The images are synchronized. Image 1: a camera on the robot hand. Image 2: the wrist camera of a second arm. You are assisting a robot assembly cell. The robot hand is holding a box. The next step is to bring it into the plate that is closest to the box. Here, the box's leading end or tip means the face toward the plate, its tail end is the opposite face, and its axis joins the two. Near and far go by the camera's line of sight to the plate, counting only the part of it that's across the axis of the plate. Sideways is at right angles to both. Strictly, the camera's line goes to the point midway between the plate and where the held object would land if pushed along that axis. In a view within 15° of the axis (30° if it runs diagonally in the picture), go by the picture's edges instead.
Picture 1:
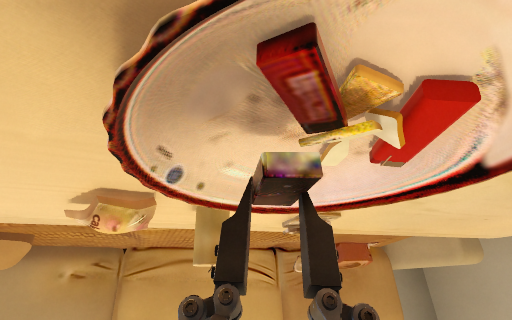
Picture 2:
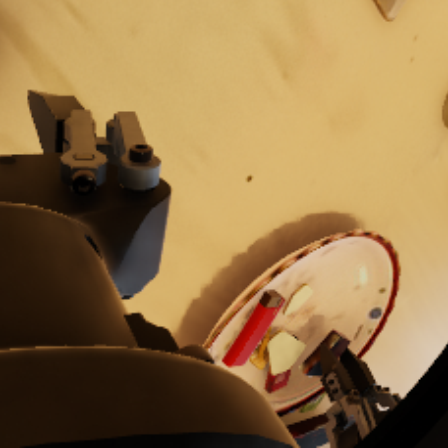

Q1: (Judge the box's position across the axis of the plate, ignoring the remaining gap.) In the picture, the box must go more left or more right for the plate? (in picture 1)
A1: More right
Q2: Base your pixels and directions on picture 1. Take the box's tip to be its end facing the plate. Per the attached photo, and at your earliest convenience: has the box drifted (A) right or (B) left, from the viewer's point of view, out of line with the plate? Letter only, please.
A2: B
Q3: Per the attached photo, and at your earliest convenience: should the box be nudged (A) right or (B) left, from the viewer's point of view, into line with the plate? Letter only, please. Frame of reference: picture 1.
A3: A
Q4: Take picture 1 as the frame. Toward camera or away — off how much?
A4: 14.2 mm toward the camera.
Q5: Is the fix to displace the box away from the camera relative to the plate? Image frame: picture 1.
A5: Yes
